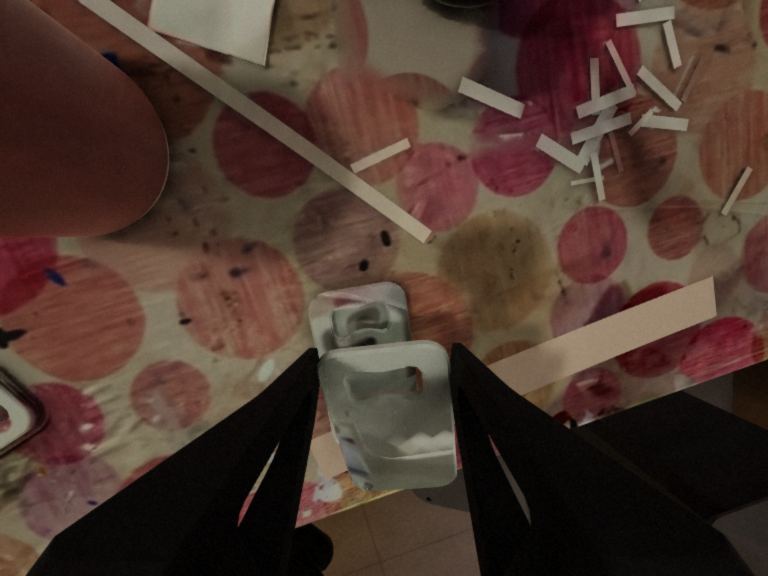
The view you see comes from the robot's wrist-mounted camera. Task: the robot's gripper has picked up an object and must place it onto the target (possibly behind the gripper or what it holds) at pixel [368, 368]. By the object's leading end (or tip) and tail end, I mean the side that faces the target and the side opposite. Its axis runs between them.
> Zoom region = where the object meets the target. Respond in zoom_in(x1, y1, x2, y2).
zoom_in(170, 186, 560, 576)
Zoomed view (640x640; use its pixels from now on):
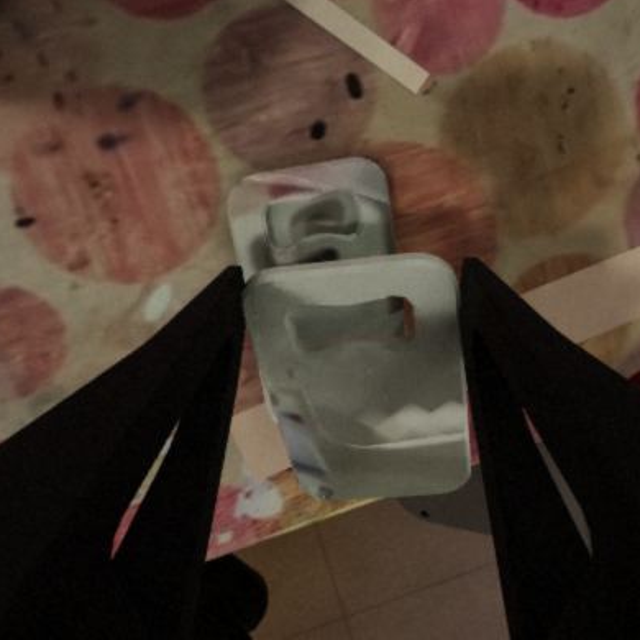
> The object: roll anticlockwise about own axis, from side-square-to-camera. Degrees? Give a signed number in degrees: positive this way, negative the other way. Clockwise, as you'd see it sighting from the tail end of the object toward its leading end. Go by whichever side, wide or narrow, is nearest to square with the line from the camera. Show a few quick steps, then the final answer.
Across its leading end, its midline runs from (273, 395) to (463, 379)
Square to the camera, that would run from (271, 386) to (463, 387)
So it's rolled about 7° anticlockwise
=> 7
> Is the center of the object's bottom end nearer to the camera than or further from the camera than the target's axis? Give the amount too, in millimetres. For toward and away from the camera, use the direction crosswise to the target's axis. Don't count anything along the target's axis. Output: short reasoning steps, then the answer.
Leading end at (367, 387), target at (326, 299)
Gap along the axis ≈ 32.7 mm
Pushed straight on, it lands at (349, 326)
Its miss has a component of 33.1 px further from the camera
Scale that way ≈ 2.94 px/mm
Offset = 33.1 / 2.94 = 11.3 mm
=> Further, 11.3 mm
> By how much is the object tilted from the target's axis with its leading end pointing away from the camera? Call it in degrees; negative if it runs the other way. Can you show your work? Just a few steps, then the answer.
Leading end at (367, 387)
10 mm back along its center line: (367, 422)
If it were straight, that would be at (374, 411)
The difference has a component of 9.8 px further from the camera
At about 3.71 px/mm, that's 9.8 / 3.71 = 2.6 mm
Its tail end leans asin(2.6 / 10) = 15° that way, so its leading end points nearer to the camera
=> -15
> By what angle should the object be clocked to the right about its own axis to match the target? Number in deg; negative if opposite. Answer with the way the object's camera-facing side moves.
1
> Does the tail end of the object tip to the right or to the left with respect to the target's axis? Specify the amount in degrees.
Left, 13 deg
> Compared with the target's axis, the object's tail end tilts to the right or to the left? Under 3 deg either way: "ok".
Left
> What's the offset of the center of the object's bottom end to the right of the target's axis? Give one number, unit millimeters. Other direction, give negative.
4.7
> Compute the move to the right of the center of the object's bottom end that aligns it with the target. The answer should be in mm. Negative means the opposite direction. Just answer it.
-4.7
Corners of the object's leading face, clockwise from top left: (233, 268), (455, 244), (470, 478), (304, 489)
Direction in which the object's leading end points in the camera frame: [0.02, -0.47, 0.88]
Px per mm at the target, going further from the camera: 3.0
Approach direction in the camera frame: [-0.15, -0.17, 0.97]
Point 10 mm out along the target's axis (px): (329, 313)
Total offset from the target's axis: 12.2 mm
